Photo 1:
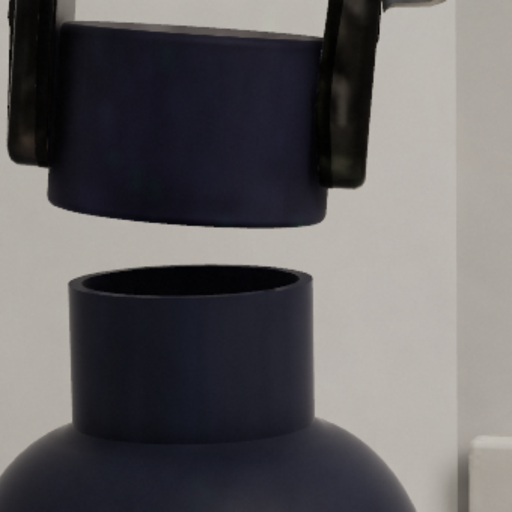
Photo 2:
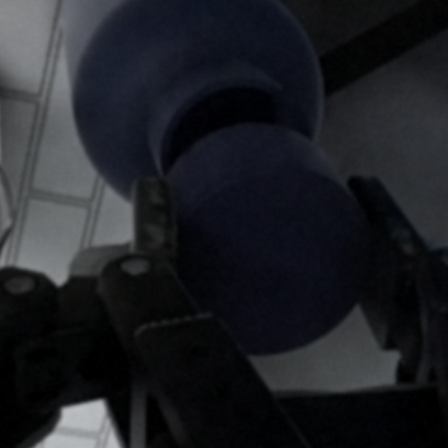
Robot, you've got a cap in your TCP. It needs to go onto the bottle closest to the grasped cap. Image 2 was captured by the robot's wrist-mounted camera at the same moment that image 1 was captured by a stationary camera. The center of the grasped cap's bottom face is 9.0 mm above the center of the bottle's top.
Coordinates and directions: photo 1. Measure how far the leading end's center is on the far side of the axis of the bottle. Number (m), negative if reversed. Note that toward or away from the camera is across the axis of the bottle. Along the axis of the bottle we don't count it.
0.0103

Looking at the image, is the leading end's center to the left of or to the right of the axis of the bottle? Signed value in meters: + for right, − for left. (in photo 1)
-0.0004

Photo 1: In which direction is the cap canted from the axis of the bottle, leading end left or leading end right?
Left

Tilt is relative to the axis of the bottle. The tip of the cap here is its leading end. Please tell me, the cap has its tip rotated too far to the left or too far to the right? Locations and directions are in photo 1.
Too far to the left.

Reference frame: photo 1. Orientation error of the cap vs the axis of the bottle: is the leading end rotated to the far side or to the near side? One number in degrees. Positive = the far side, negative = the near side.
-1

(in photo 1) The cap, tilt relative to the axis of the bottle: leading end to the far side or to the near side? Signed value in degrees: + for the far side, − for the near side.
-1
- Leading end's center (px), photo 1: [185, 212]
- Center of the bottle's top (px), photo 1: [190, 280]
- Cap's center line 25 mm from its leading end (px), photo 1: [197, 46]
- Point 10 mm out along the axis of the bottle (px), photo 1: [188, 213]
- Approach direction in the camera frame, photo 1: [0.03, 0.98, 0.19]
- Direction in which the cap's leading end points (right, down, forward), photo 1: [-0.06, 0.98, 0.17]
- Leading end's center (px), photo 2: [249, 211]
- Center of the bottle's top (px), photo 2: [237, 155]
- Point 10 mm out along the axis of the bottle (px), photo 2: [248, 170]
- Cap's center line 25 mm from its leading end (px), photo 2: [268, 263]
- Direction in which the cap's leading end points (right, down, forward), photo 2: [0.02, -0.33, 0.94]
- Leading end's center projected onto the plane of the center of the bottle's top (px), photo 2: [240, 196]
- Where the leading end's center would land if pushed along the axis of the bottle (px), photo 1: [187, 271]
